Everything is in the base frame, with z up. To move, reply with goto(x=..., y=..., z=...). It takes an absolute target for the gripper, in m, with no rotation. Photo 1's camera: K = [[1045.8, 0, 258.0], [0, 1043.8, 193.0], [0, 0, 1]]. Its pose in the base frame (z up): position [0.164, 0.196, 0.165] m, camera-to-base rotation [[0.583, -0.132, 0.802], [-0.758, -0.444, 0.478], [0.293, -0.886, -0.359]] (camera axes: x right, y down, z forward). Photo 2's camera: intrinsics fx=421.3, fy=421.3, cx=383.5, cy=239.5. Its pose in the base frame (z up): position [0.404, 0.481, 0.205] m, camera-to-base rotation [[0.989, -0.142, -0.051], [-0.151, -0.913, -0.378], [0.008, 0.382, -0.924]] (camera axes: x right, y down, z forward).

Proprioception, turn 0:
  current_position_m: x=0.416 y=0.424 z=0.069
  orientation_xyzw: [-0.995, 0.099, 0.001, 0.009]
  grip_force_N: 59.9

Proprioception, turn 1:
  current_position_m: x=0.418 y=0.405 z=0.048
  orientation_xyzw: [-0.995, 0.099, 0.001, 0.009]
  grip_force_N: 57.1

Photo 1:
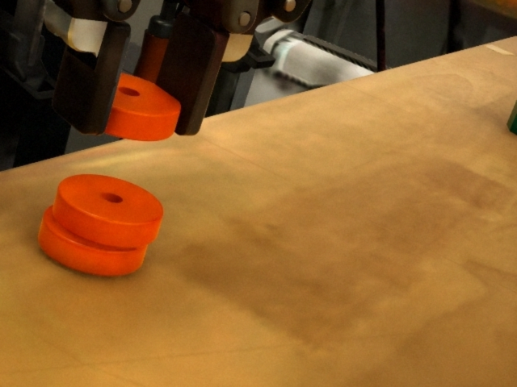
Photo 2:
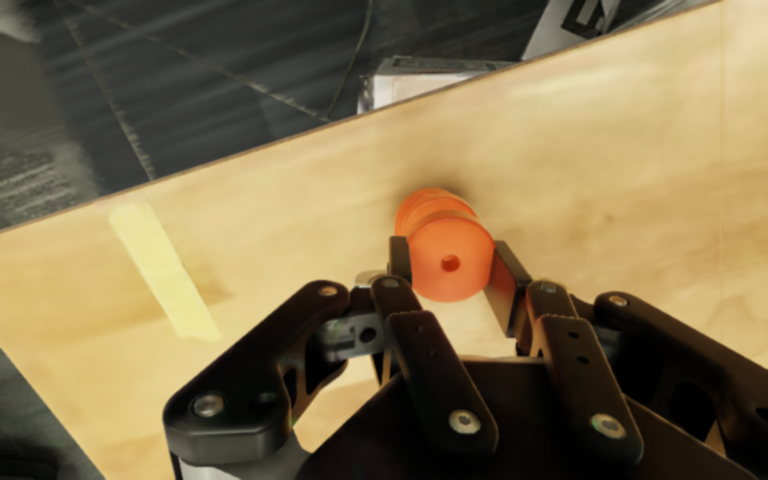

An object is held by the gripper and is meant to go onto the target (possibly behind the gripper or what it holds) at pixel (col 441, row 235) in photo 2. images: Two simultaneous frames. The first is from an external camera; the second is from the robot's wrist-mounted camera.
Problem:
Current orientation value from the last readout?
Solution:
[-0.995, 0.099, 0.001, 0.009]

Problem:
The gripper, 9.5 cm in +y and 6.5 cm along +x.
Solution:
goto(x=0.483, y=0.500, z=0.048)

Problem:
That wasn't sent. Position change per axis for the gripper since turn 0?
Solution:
x=0.002 y=-0.019 z=-0.021
